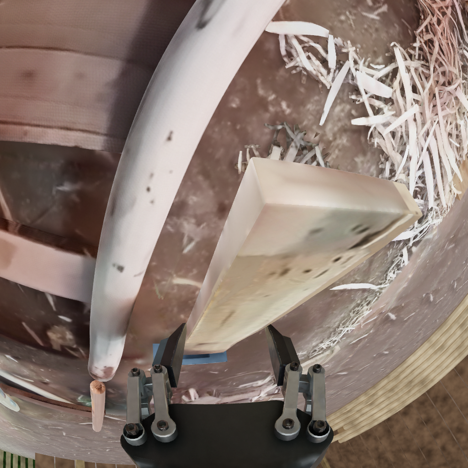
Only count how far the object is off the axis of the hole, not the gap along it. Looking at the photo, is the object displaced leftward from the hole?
No
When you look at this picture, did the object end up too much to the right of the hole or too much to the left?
right
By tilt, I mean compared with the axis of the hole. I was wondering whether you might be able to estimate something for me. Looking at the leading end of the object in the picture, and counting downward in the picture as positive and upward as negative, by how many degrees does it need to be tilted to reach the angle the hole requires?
-2°
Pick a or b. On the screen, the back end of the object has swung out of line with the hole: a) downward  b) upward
b
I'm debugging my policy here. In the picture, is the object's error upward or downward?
Upward
